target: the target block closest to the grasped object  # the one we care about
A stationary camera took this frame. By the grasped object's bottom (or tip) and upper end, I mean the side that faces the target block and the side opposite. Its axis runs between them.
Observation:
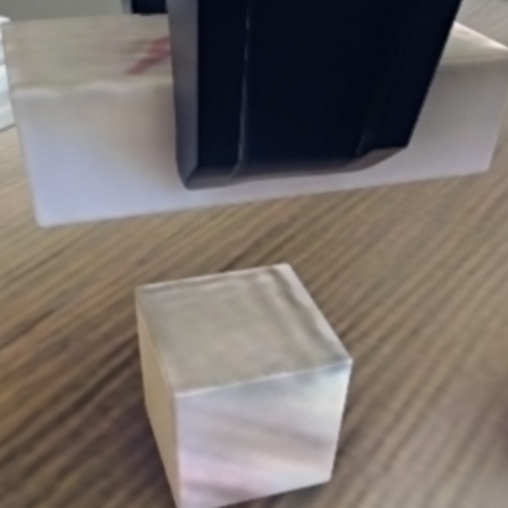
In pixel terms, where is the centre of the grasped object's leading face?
[248, 154]
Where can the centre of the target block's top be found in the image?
[237, 319]
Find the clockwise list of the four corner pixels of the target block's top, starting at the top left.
[131, 284], [289, 259], [355, 360], [169, 396]
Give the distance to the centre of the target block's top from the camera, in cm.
10.8 cm
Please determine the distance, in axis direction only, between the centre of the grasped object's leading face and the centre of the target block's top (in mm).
25.1 mm
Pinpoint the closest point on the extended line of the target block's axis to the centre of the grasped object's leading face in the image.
[240, 170]
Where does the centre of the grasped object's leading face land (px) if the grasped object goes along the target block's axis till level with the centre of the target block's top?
[244, 301]
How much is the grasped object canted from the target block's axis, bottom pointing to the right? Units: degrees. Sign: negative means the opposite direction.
1
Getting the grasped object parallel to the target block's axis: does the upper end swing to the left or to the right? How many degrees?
right, 1°
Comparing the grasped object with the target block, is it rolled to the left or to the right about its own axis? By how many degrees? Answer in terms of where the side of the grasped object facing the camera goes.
left, 1°
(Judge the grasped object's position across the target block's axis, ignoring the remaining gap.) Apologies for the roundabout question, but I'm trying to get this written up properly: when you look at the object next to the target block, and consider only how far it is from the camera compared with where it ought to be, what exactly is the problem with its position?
It's too far from the camera
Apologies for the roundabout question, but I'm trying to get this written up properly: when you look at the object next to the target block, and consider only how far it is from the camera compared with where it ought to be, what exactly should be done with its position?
Move it closer to the camera
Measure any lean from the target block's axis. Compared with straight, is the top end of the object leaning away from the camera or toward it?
Away
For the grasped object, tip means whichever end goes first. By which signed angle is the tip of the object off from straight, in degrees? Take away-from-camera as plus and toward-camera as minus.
-2°
